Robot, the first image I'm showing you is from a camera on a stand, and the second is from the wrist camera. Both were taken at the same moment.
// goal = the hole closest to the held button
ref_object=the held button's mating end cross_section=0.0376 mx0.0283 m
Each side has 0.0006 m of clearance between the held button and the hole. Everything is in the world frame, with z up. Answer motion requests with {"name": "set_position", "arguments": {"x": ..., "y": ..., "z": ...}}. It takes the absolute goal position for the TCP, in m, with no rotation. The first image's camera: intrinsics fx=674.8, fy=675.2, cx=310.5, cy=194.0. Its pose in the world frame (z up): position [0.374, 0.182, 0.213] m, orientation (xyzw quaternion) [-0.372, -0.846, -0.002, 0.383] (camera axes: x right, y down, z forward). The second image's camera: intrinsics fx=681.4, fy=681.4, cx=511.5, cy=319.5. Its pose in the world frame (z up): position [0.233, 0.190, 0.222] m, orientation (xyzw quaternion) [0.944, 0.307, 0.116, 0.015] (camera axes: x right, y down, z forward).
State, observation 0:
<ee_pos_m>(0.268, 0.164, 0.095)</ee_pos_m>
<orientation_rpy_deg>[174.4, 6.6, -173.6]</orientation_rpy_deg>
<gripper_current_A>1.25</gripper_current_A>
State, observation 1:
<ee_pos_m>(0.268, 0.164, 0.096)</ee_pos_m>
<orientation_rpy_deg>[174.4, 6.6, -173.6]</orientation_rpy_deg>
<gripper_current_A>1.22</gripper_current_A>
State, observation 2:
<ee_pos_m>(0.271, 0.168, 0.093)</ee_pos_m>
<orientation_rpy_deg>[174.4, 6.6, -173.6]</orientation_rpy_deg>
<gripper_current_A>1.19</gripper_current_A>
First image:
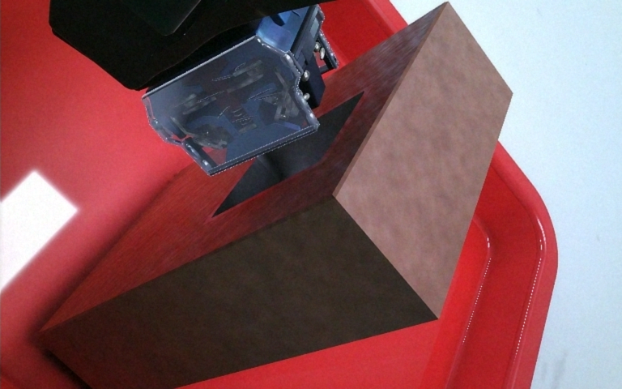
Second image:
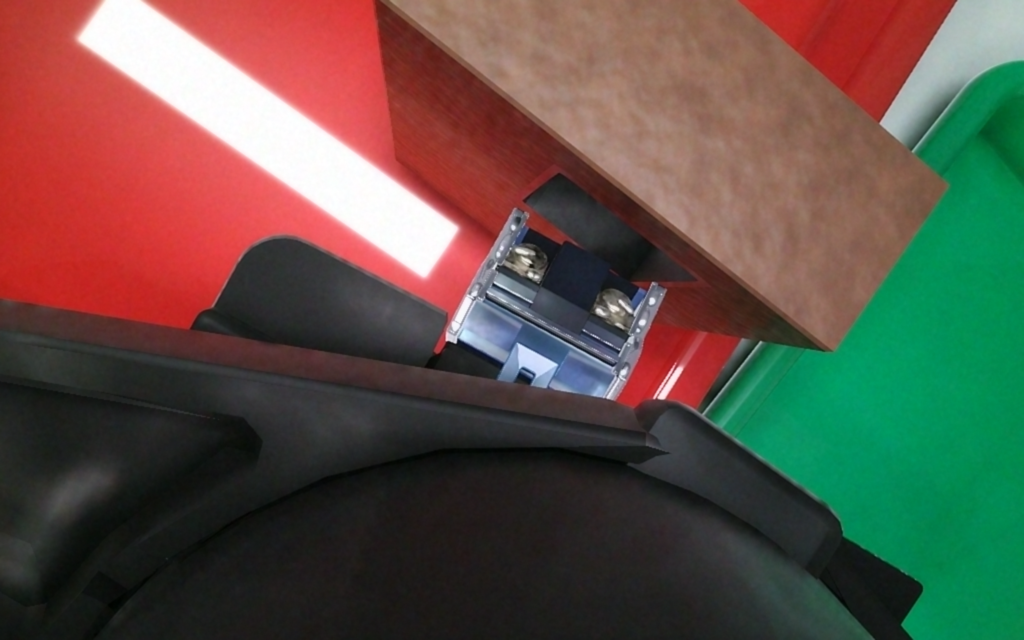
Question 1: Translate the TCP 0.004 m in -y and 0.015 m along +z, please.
{"name": "set_position", "arguments": {"x": 0.271, "y": 0.164, "z": 0.108}}
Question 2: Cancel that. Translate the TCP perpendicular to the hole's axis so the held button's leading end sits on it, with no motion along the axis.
{"name": "set_position", "arguments": {"x": 0.272, "y": 0.168, "z": 0.089}}
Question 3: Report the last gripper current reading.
1.19 A
